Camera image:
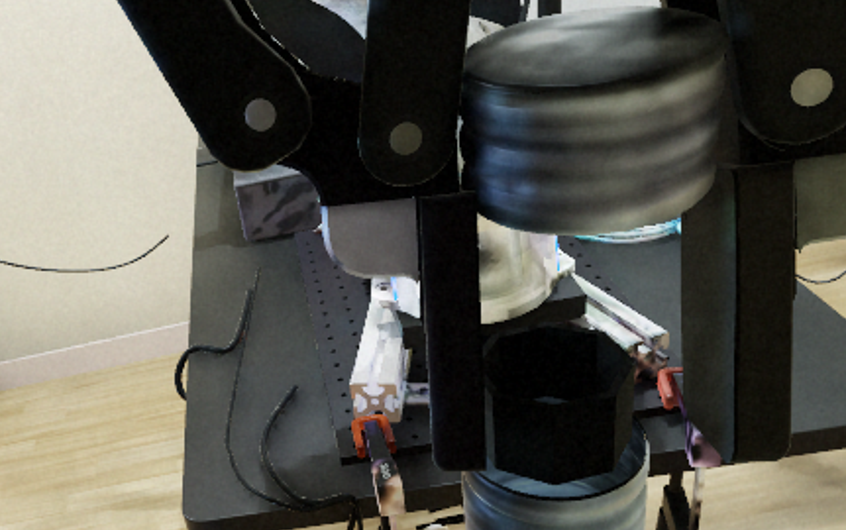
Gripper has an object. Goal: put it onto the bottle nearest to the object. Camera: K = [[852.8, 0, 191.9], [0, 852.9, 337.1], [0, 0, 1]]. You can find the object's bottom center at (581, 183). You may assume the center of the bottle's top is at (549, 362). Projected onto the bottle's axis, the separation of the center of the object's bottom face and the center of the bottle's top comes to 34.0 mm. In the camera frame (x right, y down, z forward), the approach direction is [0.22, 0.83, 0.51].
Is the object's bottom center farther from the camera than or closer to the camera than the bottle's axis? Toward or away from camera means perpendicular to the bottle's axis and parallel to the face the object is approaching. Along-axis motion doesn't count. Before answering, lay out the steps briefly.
Bottom at (581, 183), bottle at (549, 362)
Gap along the axis ≈ 34.0 mm
Pushed straight on, it lands at (578, 391)
Its miss has a component of 28.5 px closer to the camera
Scale that way ≈ 3.84 px/mm
Offset = 28.5 / 3.84 = 7.4 mm
Answer: closer
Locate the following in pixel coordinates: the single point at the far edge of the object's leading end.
(579, 138)
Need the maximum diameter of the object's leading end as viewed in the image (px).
251 px
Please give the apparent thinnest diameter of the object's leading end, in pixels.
99 px
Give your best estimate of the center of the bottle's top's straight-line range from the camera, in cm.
14.7 cm
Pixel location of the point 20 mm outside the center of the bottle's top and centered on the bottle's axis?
(548, 251)
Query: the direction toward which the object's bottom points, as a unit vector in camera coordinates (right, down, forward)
[0.22, 0.82, 0.52]
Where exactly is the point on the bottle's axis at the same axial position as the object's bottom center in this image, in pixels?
(548, 162)
